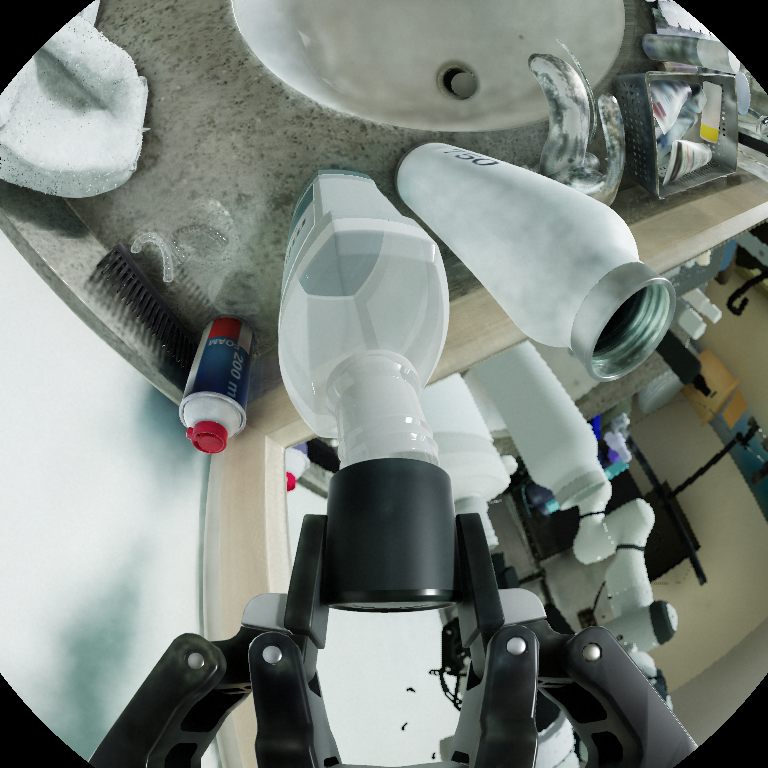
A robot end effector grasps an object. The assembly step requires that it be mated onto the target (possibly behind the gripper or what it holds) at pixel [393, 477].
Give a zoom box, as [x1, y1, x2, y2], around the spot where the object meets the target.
[240, 430, 500, 690]
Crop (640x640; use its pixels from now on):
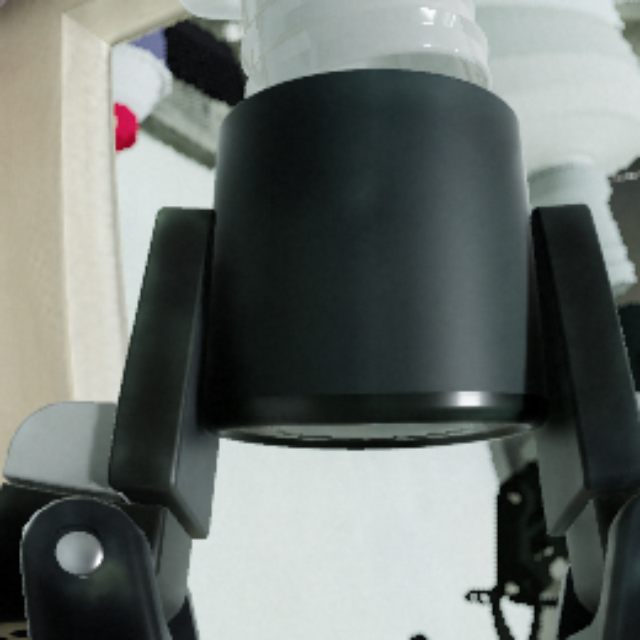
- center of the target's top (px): [377, 116]
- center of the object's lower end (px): [369, 142]
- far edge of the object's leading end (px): [383, 197]
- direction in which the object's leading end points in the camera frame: [-0.01, -0.72, 0.69]
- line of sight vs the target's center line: 63°
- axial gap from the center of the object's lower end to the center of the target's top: 0.48 cm
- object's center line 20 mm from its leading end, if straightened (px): [402, 276]

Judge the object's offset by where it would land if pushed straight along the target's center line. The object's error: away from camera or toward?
Toward the camera.

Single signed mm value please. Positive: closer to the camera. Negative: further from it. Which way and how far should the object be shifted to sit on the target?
-2.2

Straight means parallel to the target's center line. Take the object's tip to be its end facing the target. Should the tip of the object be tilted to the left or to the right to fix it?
The tip should be tilted to the left.

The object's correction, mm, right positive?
2.0 mm
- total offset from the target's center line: 0.30 cm
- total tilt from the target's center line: 11°
